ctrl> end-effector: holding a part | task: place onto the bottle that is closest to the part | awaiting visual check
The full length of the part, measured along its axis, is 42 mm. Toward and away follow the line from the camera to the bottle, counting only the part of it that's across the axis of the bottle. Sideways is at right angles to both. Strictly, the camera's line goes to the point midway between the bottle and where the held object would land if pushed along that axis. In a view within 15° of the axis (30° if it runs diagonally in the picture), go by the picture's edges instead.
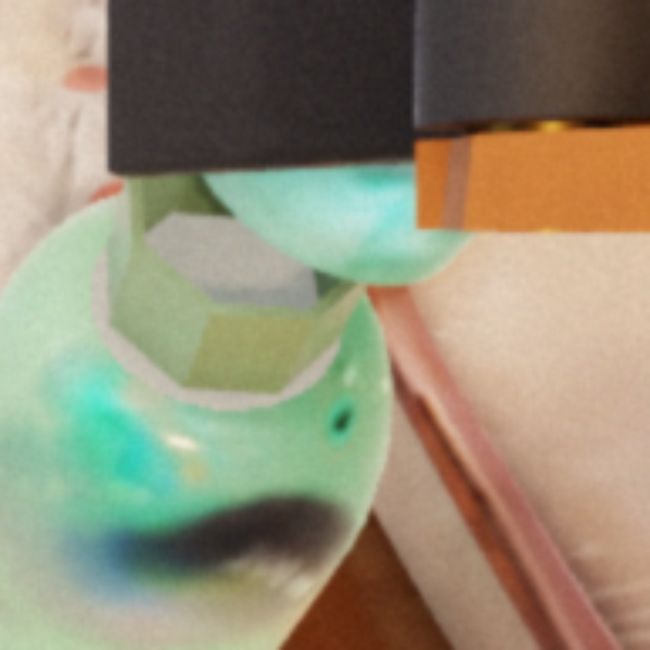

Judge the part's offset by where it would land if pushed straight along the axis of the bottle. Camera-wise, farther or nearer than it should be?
Farther
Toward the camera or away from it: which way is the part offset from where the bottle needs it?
Away
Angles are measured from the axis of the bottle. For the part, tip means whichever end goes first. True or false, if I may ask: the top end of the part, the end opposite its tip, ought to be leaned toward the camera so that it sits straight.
True
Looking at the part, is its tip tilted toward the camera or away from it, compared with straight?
toward
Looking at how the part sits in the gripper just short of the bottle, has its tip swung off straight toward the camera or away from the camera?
Its tip has swung 9° toward the camera.
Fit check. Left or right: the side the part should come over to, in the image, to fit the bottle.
Left
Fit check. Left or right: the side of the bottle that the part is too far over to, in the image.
Right
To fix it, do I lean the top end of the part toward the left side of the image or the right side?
Left side
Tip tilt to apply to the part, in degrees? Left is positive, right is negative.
-11°
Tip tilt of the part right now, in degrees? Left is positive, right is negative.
+11°
